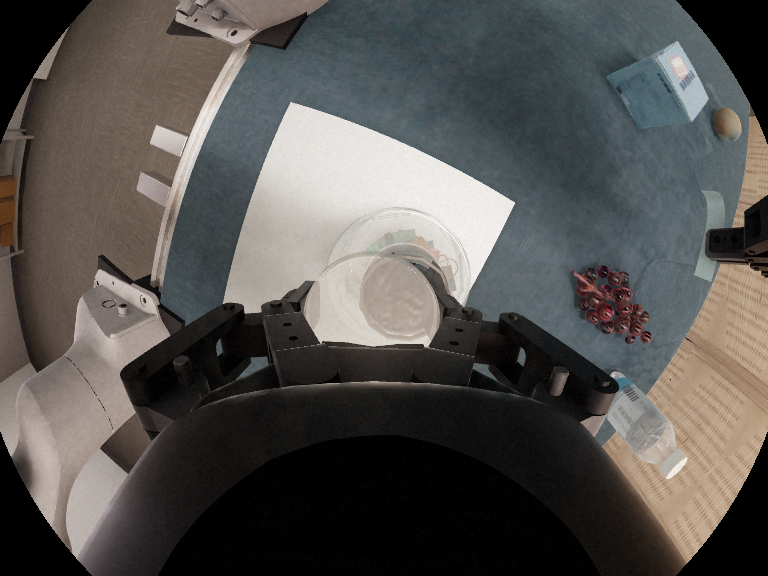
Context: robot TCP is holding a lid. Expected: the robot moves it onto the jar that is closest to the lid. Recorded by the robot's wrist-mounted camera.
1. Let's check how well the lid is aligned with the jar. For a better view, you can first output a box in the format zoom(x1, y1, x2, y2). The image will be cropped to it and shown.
zoom(240, 140, 500, 400)
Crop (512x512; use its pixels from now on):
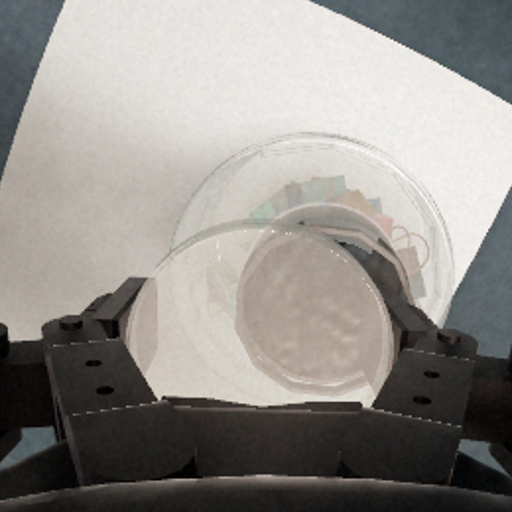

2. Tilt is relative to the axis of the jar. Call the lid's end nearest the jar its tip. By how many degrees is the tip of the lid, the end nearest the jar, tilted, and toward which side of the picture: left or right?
5° to the left

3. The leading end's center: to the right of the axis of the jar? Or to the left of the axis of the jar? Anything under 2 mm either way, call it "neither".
Left

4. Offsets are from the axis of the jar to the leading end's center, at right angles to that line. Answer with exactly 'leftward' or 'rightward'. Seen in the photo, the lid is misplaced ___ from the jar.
leftward

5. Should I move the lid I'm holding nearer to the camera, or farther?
I should move it farther.

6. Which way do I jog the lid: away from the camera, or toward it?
away
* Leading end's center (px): (259, 346)
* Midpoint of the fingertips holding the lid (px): (258, 318)
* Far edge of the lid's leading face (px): (252, 454)
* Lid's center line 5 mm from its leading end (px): (259, 355)
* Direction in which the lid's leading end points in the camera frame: [-0.04, -0.29, 0.96]
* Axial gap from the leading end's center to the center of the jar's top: 33.6 mm
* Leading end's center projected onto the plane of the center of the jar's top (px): (270, 300)
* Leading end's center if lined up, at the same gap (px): (326, 366)
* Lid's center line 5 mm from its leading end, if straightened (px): (257, 355)
